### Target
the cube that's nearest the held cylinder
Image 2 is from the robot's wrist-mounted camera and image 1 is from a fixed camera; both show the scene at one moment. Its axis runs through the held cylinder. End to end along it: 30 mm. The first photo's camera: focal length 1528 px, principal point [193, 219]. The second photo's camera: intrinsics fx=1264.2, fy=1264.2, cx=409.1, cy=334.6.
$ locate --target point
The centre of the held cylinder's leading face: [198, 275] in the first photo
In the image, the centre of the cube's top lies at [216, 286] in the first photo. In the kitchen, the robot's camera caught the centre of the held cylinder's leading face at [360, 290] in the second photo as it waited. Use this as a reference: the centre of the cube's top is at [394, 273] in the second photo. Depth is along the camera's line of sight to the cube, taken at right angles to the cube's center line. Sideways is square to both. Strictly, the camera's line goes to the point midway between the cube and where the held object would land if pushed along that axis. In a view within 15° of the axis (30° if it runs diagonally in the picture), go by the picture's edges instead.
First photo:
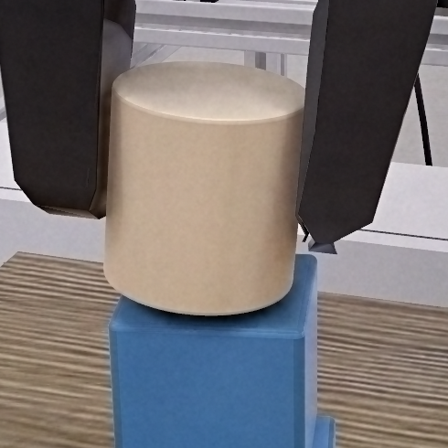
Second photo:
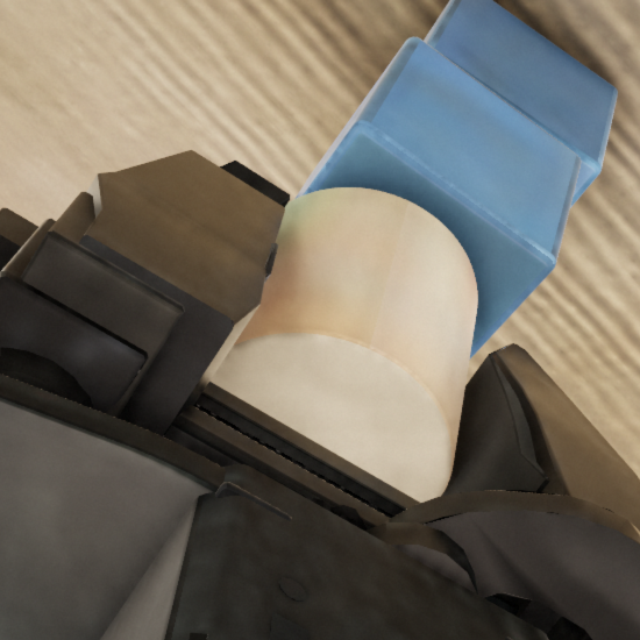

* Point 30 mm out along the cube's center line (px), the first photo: [211, 101]
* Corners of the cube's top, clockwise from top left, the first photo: [139, 245], [319, 251], [304, 332], [104, 324]
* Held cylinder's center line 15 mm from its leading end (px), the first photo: [204, 183]
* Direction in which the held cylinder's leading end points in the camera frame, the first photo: [-0.06, 0.93, 0.37]
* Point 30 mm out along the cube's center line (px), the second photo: [328, 418]
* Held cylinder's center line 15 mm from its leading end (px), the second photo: [338, 362]
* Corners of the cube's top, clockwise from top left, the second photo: [357, 117], [561, 265], [427, 409], [239, 280]
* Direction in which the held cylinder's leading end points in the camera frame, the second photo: [0.13, -0.57, 0.81]
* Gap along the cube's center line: 3.0 mm
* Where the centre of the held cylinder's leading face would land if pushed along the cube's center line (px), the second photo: [366, 277]
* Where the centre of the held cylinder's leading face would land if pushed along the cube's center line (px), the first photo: [198, 294]
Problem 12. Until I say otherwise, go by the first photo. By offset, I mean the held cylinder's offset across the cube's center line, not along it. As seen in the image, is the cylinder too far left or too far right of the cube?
Too far left
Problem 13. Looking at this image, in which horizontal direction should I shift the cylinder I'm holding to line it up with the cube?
To the right.
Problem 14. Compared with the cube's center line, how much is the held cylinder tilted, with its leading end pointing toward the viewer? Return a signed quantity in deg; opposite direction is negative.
1
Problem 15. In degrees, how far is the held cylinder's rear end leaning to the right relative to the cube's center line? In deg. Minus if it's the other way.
5
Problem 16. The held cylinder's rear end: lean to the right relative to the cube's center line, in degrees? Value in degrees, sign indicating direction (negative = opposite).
5
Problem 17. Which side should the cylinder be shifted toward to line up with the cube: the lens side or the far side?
the far side
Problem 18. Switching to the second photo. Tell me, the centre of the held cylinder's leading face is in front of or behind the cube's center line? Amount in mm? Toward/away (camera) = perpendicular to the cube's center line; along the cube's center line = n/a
2.4 mm behind
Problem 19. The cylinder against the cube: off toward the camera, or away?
away
